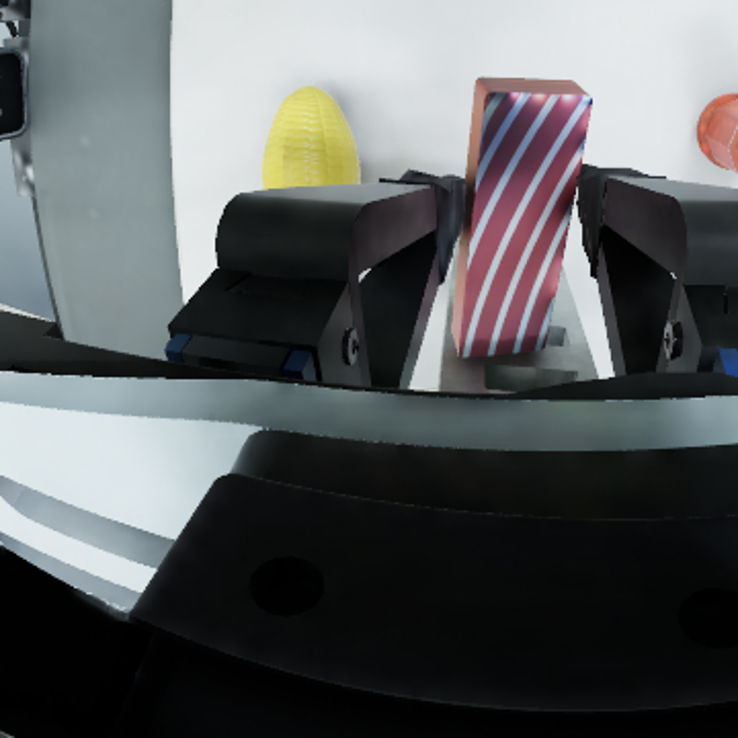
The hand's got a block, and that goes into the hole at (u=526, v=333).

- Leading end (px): (497, 342)
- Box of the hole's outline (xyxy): [483, 319, 571, 347]
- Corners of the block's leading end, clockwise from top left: (450, 331), (533, 325), (545, 351), (458, 359)
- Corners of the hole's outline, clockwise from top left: (483, 319), (565, 327), (571, 347), (484, 339)
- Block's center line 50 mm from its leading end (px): (519, 187)
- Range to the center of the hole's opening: 18.5 cm
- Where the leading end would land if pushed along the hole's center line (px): (496, 348)
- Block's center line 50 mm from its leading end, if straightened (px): (521, 172)
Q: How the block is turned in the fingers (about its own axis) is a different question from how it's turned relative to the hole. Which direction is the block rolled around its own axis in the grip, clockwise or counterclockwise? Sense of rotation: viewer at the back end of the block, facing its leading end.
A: Counterclockwise
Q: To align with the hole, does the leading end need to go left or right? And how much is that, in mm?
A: Right, 8.0 mm
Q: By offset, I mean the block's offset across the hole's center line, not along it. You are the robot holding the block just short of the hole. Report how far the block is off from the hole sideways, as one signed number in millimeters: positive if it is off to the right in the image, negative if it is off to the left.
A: -8.0 mm
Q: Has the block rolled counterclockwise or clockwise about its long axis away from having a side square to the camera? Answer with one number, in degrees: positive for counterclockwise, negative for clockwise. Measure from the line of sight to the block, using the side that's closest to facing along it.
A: 19
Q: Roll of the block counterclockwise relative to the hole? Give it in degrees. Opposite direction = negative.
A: 14
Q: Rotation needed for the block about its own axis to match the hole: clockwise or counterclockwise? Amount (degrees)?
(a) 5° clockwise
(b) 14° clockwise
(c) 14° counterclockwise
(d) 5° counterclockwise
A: b
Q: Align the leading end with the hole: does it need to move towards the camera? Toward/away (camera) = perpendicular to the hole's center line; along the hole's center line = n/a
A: No
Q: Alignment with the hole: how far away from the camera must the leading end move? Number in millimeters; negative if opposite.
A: 11.9
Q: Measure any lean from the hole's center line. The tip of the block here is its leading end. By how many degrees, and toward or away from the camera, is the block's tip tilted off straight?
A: 12 degrees, away from the camera.
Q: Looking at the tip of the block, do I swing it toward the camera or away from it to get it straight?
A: Toward
